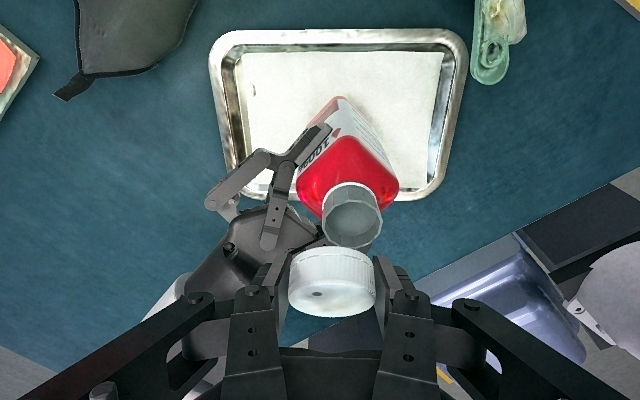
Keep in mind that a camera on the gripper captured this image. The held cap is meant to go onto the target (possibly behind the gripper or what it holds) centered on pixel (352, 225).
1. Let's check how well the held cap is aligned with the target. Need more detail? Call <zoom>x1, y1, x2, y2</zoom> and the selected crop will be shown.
<zoom>230, 170, 420, 360</zoom>
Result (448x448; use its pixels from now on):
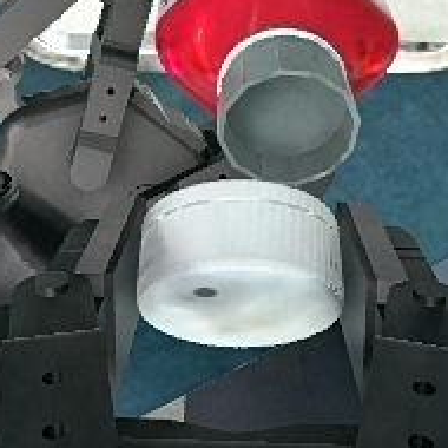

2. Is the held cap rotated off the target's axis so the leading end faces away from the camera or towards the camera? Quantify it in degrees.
18.8° towards

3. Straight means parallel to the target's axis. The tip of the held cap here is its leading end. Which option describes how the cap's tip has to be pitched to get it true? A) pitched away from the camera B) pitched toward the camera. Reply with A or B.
A

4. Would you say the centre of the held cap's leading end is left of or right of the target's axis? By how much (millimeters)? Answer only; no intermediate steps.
12.5 mm left

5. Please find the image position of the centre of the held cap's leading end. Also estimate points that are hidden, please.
(239, 230)

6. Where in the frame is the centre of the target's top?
(288, 130)

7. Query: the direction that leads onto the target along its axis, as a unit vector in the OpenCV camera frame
[0.02, -0.51, 0.86]

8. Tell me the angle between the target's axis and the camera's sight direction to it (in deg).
35.8

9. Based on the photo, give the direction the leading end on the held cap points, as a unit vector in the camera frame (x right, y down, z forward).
[0.02, -0.76, 0.65]

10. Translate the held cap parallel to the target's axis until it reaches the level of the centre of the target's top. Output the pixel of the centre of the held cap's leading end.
(237, 139)
